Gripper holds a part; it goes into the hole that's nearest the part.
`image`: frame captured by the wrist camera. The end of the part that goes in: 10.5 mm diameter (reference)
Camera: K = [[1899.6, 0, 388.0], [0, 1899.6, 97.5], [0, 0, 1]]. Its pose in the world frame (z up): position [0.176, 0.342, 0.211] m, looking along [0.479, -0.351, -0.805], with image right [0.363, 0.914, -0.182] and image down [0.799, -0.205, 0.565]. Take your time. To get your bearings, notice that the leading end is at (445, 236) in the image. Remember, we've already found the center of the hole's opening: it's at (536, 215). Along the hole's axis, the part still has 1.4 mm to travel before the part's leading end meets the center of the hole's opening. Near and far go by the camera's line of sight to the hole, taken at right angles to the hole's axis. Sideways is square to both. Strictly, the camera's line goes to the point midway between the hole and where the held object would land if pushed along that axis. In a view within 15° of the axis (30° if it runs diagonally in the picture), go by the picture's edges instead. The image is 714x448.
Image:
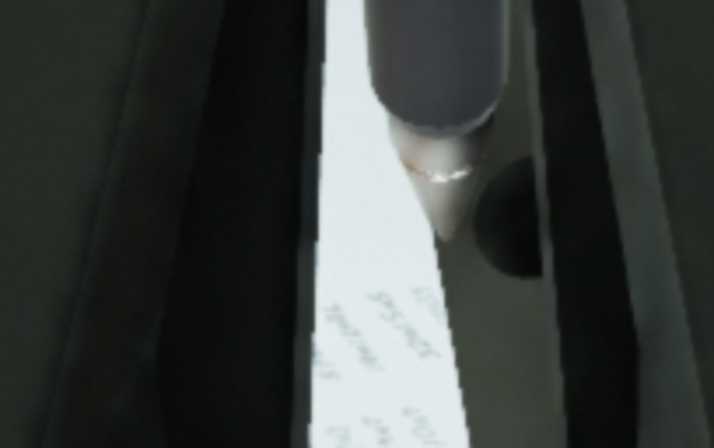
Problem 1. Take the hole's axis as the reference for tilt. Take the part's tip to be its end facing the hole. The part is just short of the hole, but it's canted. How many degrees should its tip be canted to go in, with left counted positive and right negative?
-20°
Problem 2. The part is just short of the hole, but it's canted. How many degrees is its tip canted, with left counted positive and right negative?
+20°
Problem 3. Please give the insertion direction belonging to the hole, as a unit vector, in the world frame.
[0.89, 0.00, -0.46]
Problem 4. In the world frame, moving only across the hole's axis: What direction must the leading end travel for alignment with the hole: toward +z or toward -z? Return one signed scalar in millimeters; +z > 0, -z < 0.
-1.0
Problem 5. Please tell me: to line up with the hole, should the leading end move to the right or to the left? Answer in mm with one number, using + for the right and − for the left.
7.0
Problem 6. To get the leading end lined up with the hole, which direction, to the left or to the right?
Right
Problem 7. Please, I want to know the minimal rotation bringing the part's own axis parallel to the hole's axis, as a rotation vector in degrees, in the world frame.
[10, 5, 19]
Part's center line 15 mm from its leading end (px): (441, 142)
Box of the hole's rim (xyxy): [473, 153, 601, 278]
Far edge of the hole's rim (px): (497, 173)
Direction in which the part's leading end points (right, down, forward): [0.05, 0.56, 0.82]
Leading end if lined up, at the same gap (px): (530, 208)
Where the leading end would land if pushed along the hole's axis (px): (452, 243)
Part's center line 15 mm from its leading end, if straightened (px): (374, 163)
